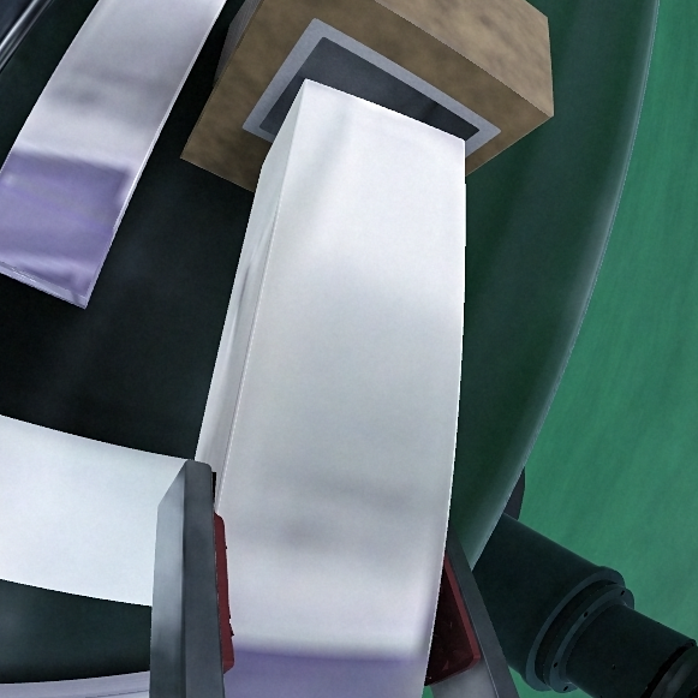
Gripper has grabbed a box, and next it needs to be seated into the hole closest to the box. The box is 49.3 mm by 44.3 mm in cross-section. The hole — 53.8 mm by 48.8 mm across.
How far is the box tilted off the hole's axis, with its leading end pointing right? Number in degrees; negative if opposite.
-5.8
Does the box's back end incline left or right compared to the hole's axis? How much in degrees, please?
Right, 5.8°
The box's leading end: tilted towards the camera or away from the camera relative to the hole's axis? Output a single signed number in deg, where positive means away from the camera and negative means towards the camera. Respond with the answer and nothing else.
1.2
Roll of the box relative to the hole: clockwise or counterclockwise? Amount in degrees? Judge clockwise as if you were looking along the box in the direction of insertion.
Counterclockwise, 6.6°
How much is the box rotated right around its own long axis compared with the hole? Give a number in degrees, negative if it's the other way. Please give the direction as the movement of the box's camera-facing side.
-6.6
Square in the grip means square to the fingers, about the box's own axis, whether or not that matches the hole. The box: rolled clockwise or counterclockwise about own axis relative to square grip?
Counterclockwise
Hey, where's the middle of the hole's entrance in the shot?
(363, 126)
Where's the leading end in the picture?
(357, 153)
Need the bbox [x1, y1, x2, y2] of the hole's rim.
[258, 36, 480, 196]
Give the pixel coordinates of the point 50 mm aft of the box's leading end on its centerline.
(337, 303)
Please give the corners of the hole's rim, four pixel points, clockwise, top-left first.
(322, 36), (480, 129), (392, 196), (258, 127)
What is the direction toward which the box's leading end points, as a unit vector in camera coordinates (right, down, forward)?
[0.16, -0.87, 0.47]
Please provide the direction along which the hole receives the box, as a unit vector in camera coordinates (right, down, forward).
[0.26, -0.86, 0.44]
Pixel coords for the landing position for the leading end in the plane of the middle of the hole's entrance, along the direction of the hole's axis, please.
(363, 131)
